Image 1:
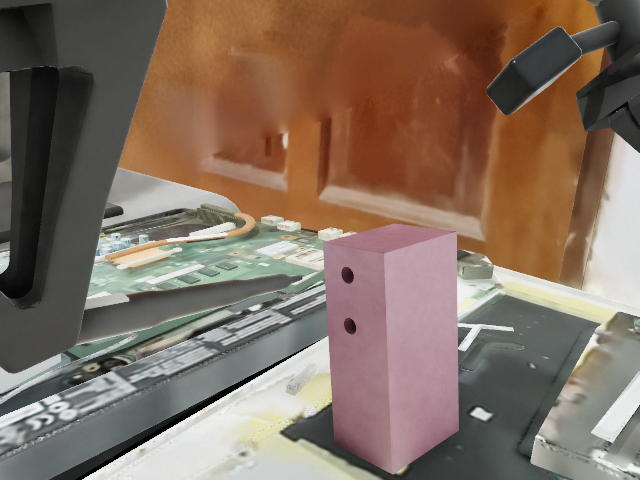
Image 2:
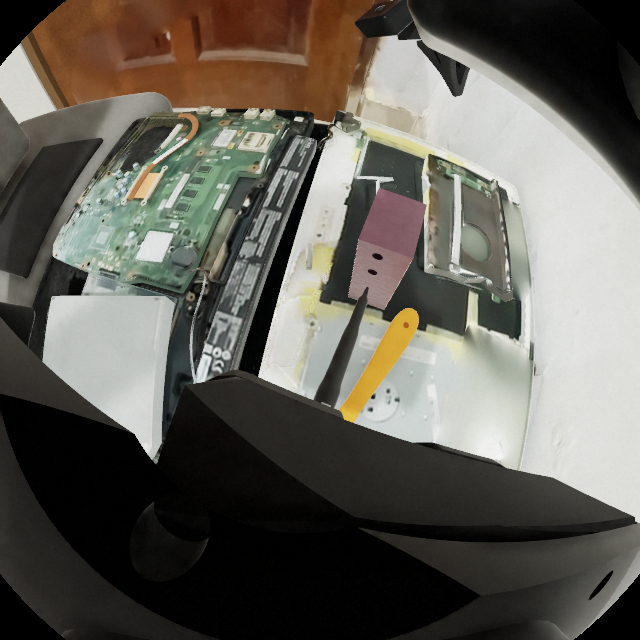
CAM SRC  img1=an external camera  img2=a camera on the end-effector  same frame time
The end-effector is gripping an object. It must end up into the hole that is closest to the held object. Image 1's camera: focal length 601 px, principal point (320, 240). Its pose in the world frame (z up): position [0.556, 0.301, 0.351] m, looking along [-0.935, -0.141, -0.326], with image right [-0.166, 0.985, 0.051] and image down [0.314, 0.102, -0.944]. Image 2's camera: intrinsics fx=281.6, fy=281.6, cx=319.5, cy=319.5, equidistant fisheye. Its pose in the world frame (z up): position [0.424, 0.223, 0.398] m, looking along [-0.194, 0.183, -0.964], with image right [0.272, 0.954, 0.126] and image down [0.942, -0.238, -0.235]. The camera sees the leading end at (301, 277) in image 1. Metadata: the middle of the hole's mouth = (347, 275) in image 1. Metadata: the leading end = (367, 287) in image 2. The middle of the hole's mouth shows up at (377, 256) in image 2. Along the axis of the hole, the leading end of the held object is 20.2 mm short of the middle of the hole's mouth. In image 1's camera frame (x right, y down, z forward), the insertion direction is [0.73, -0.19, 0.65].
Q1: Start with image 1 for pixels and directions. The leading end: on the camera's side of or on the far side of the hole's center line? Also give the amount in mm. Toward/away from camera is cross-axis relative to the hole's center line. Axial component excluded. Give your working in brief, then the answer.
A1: Image 1: leading end at (301, 277), hole at (347, 275)
Image 2: leading end at (367, 287), hole at (377, 256)
Let g be the gap along the axis, d the offset away from image 1's camera, and s the offset downward in image 1
s ≈ -3.6 mm
In image 1 it looks 13.6 mm out along the axis: 0.74 g + 0.68 d + 0.01 s = 13.6
In image 2 it looks 0.4 mm across the axis (right is positive): -0.93 d + 0.37 s = 0.4
Solving: g = 20.1 mm, d = -1.9 mm
So: camera's side, 1.9 mm

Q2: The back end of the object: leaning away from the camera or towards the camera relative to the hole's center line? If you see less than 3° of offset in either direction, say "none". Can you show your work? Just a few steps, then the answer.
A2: If it were straight, the object would be seen about 52° from end-on
It's seen about 50° from end-on
Its back end leans 52 - 50 = 2° towards the camera, so its leading end points away from the camera
So: none

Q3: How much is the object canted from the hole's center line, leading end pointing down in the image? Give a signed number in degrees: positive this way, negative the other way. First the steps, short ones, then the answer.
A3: Leading end at (301, 277)
50 mm back along its center line: (148, 309)
If it were straight, that would be at (149, 323)
The difference has a component of 14.0 px up in the image
At about 4.04 px/mm, that's 14.0 / 4.04 = 3.5 mm
Its back end leans asin(3.5 / 50) = 4° that way, so its leading end points down in the image
So: 4

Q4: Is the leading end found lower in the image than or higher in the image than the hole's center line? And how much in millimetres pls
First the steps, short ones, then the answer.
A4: Leading end at (301, 277), hole at (347, 275)
Gap along the axis ≈ 20.2 mm
Pushed straight in, it lands at (347, 263)
Its miss has a component of 11.0 px up in the image
Scale that way ≈ 3.08 px/mm
Offset = 11.0 / 3.08 = 3.6 mm
So: higher, 3.6 mm
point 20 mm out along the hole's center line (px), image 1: (301, 289)
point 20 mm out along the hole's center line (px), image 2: (365, 290)
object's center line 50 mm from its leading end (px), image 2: (329, 390)
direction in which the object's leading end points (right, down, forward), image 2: [0.36, -0.87, 0.34]
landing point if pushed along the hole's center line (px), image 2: (379, 253)
